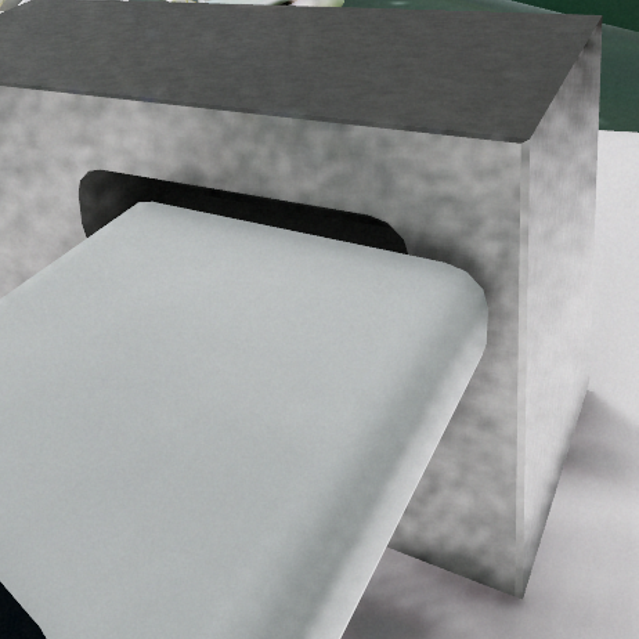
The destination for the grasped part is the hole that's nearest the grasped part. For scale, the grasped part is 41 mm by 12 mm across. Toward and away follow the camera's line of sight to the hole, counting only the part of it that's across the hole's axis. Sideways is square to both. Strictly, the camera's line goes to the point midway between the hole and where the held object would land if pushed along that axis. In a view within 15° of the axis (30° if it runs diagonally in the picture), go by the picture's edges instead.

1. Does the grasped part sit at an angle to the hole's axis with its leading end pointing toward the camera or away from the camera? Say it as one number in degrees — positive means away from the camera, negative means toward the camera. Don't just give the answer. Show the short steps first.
Leading end at [284, 277]
50 mm back along its center line: [34, 540]
If it were straight, that would be at [33, 571]
The difference has a component of 19.8 px toward the camera
At about 7.27 px/mm, that's 19.8 / 7.27 = 2.7 mm
Its tail end leans asin(2.7 / 50) = 3° that way, so its leading end points away from the camera
=> 3
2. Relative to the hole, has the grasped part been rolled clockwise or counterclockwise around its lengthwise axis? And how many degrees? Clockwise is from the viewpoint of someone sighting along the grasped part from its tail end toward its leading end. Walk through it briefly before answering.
Across its leading end, its midline runs from [125, 239] to [487, 326]
Matched to the hole, that would run from [126, 242] to [487, 322]
So it's rolled about 1° clockwise
=> clockwise, 1 deg
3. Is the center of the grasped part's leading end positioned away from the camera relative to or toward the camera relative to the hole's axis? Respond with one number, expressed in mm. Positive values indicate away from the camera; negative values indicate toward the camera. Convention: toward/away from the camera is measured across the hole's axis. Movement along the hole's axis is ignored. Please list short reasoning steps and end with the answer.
Leading end at [284, 277], hole at [225, 238]
Gap along the axis ≈ 3.4 mm
Pushed straight in, it lands at [295, 264]
Its miss has a component of 27.7 px toward the camera
Scale that way ≈ 6.69 px/mm
Offset = 27.7 / 6.69 = 4.1 mm
=> -4.1
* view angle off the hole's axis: 37 deg
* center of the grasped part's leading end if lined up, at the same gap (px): [212, 251]
